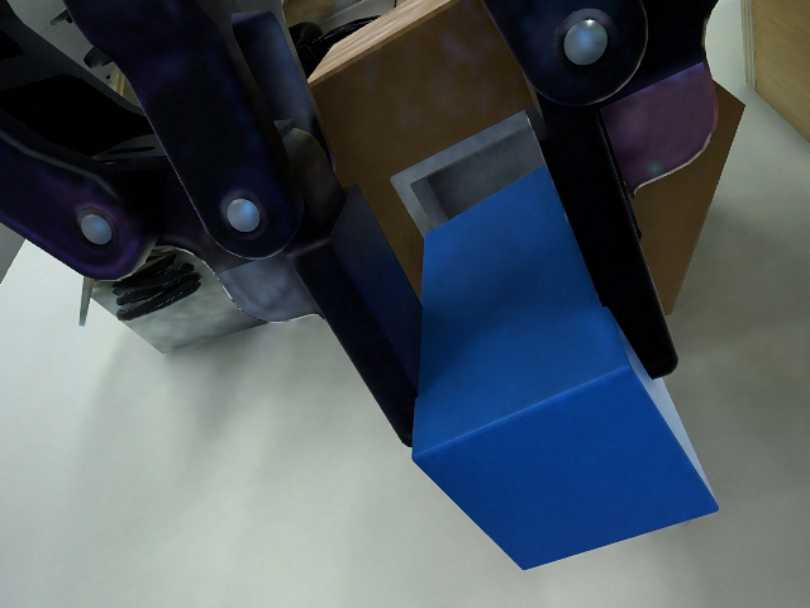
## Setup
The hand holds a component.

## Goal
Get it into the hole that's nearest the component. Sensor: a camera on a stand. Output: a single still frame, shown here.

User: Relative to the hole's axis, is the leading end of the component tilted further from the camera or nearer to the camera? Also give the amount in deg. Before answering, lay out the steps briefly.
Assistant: Leading end at (519, 252)
50 mm back along its center line: (556, 429)
If it were straight, that would be at (562, 424)
The difference has a component of 3.2 px further from the camera
At about 4.93 px/mm, that's 3.2 / 4.93 = 0.6 mm
Its tail end leans asin(0.6 / 50) = 1° that way, so its leading end points nearer to the camera
Answer: 1 deg nearer

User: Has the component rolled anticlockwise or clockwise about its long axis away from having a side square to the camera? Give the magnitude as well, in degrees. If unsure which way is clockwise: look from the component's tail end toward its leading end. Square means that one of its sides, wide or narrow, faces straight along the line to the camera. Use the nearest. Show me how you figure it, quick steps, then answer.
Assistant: Across its leading end, its midline runs from (461, 283) to (583, 218)
Square to the camera, that would run from (452, 267) to (590, 237)
So it's rolled about 19° anticlockwise
Answer: 19 deg anticlockwise

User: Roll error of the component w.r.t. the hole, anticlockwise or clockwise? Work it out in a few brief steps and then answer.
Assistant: Across its leading end, its midline runs from (461, 283) to (583, 218)
Matched to the hole, that would run from (457, 278) to (587, 224)
So it's rolled about 7° anticlockwise
Answer: anticlockwise

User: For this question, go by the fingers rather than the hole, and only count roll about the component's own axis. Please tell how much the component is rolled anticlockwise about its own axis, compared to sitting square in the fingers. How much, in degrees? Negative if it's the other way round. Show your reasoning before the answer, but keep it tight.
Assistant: Across its leading end, its midline runs from (461, 283) to (583, 218)
Square in the fingers, that would run from (456, 276) to (587, 226)
So it's rolled about 9° anticlockwise
Answer: 9

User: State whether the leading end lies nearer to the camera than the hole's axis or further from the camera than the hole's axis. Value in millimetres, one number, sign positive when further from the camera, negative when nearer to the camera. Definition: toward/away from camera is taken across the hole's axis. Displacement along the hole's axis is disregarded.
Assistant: 6.3

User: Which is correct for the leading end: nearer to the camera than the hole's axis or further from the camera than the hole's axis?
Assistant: further

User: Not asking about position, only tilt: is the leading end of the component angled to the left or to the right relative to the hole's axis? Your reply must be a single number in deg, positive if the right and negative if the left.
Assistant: 1

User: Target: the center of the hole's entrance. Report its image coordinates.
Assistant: (506, 214)

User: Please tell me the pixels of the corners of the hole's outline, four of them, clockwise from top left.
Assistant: (409, 184), (548, 115), (599, 242), (471, 295)

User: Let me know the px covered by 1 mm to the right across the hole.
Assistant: 4.7

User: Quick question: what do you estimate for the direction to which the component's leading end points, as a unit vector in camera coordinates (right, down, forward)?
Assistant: [0.06, -0.58, 0.81]

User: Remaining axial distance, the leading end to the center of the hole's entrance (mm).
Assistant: 6.7 mm

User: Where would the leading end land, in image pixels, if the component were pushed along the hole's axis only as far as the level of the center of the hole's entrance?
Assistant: (516, 237)

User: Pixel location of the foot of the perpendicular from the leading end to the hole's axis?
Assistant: (509, 228)
